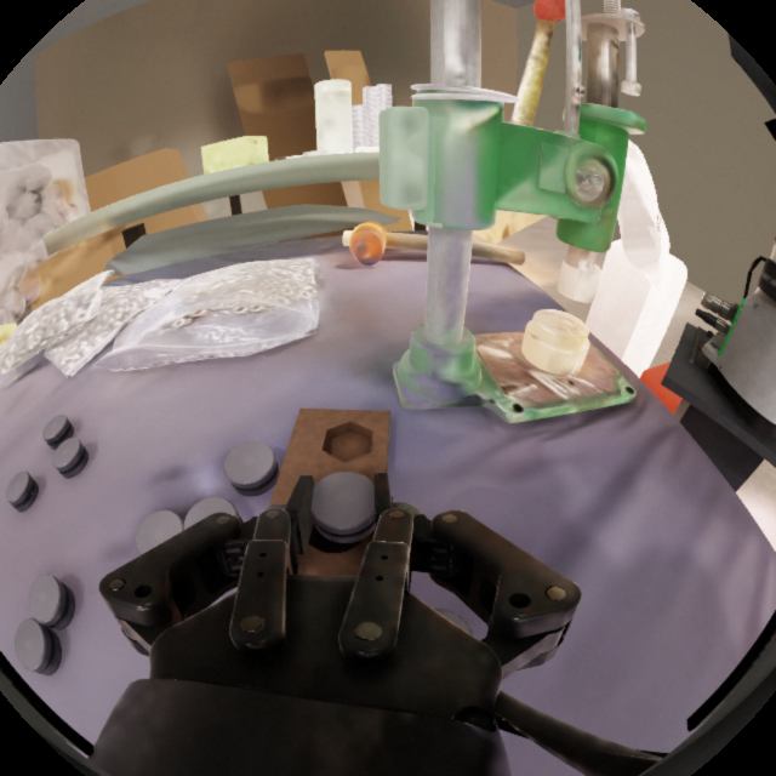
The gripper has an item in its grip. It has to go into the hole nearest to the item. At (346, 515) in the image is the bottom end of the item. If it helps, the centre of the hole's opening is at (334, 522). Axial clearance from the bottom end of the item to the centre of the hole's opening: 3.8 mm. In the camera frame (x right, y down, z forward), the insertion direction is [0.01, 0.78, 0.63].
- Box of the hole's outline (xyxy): [301, 495, 368, 553]
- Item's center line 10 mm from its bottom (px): (344, 504)
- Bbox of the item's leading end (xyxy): [313, 489, 379, 544]
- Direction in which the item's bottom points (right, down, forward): [0.00, 0.81, 0.59]
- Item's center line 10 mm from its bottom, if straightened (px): (344, 505)
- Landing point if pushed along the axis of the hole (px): (347, 519)
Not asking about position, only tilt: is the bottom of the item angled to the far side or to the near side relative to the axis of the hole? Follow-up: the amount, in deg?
3° to the near side
